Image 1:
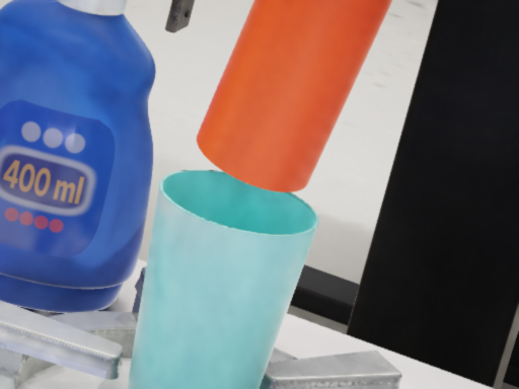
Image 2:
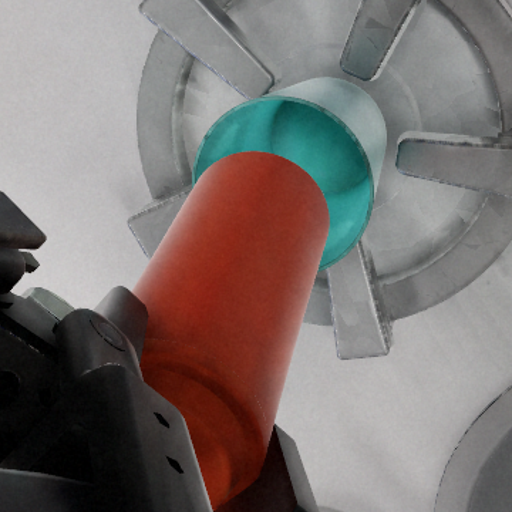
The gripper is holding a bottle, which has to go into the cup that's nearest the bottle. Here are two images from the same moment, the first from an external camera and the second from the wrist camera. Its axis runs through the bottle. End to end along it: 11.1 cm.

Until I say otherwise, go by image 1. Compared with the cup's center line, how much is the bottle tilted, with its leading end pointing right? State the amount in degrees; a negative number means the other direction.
-9
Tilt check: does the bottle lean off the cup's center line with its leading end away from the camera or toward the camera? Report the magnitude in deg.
6° away
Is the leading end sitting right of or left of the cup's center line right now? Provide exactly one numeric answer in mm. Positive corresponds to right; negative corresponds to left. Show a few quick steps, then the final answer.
Leading end at (252, 159), cup at (239, 201)
Gap along the axis ≈ 14.6 mm
Pushed straight in, it lands at (240, 206)
Its miss has a component of 1.8 px right
Scale that way ≈ 3.46 px/mm
Offset = 1.8 / 3.46 = 0.5 mm
Answer: 0.5
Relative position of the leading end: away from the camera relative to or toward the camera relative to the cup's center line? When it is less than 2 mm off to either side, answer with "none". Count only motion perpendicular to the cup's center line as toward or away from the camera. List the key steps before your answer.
Image 1: leading end at (252, 159), cup at (239, 201)
Image 2: leading end at (258, 216), cup at (280, 189)
Let g be the gap along the axis, d the offset away from image 1's camera, and s the offset to the right in image 1
s ≈ 0.5 mm
In image 1 it looks 12.5 mm out along the axis: 0.94 g + 0.33 d = 12.5
In image 2 it looks 8.4 mm out along the axis: 0.33 g - 0.94 d - 0.02 s = 8.4
Solving: g = 14.6 mm, d = -3.8 mm
Answer: Toward
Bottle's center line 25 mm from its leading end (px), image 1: (285, 85)
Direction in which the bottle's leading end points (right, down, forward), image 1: [-0.37, 0.83, 0.42]
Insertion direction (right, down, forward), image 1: [-0.24, 0.91, 0.33]
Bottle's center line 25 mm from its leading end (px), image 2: (237, 266)
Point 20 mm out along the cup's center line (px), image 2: (261, 210)
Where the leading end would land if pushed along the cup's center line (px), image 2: (272, 200)
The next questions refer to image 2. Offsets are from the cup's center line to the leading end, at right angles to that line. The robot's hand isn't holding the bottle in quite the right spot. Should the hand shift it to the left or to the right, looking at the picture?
It should shift it to the right.
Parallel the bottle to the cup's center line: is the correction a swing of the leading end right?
Yes
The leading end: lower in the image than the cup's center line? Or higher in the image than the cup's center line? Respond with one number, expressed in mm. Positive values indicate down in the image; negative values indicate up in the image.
3.3
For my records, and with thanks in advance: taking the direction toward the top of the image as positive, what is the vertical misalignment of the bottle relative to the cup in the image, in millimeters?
-3.3 mm
